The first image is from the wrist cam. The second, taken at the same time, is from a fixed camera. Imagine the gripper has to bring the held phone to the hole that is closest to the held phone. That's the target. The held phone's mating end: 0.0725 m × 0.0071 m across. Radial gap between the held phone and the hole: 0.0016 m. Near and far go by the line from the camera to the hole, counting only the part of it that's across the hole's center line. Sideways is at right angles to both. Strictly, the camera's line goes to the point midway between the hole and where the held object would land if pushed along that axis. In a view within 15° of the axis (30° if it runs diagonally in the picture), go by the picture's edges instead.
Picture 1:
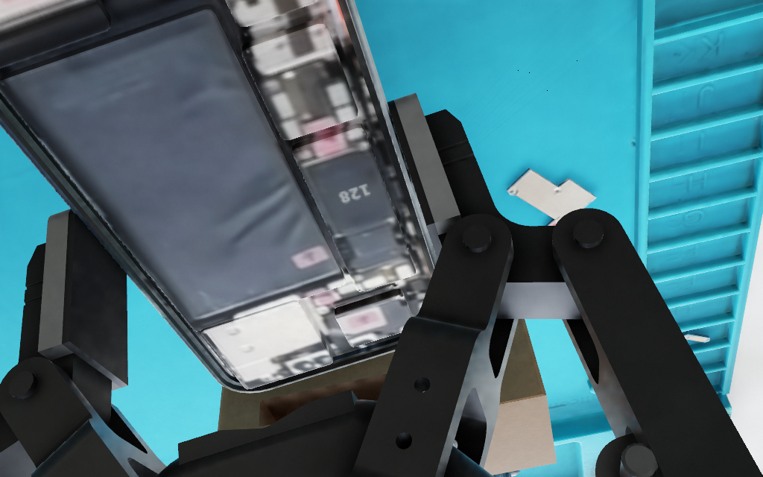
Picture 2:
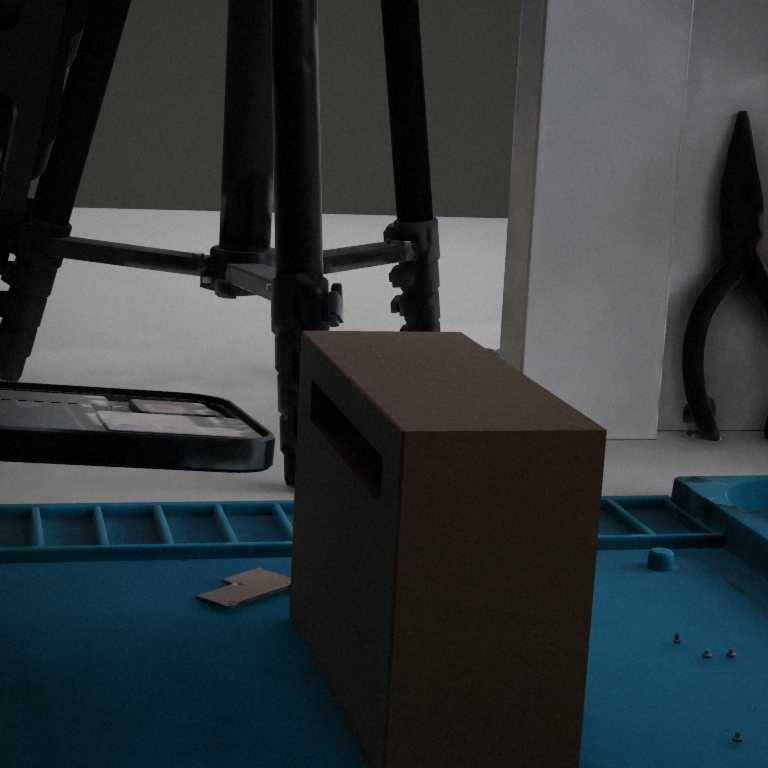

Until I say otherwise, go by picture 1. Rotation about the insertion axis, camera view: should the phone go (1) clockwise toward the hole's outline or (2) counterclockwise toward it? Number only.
1

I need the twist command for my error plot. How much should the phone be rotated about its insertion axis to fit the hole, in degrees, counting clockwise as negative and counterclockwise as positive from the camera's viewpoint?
-5°

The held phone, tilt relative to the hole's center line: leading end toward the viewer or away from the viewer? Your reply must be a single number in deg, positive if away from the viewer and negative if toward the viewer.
3

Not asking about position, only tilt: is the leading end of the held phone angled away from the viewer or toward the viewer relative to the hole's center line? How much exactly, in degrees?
3° away

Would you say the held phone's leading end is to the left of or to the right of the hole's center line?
Left

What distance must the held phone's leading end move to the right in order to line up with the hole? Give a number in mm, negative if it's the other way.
2.5

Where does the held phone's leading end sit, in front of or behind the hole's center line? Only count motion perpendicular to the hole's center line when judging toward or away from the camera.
In front

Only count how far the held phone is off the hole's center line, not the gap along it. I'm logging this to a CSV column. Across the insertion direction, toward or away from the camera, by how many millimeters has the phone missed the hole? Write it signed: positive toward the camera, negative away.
1.2

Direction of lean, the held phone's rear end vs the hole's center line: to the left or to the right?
Left

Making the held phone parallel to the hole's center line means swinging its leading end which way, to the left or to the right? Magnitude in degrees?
3° left

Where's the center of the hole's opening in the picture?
[369, 390]

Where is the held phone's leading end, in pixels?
[345, 357]

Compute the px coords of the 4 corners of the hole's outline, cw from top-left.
[260, 400], [480, 354], [485, 380], [258, 426]

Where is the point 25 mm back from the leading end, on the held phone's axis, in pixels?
[319, 311]

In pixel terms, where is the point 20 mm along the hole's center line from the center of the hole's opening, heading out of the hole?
[353, 354]

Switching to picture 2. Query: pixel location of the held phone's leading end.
[251, 431]

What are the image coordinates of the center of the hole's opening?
[342, 436]

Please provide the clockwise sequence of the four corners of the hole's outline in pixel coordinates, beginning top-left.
[311, 379], [382, 457], [379, 504], [310, 419]

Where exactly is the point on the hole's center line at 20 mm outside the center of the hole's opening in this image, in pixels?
[257, 437]

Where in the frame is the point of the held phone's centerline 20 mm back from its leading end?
[163, 426]

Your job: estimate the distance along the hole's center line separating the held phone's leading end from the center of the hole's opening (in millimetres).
21.8

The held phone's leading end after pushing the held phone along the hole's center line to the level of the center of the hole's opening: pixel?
[345, 430]

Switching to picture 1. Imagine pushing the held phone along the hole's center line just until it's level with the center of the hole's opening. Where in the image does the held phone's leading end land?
[363, 396]

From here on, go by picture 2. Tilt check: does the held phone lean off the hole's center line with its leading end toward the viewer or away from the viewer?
Away

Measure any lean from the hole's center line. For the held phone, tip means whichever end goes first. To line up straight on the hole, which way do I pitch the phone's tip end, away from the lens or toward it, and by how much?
Toward the lens, 3°

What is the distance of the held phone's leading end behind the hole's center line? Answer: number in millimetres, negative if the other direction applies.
-2.4

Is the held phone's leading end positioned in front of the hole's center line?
Yes
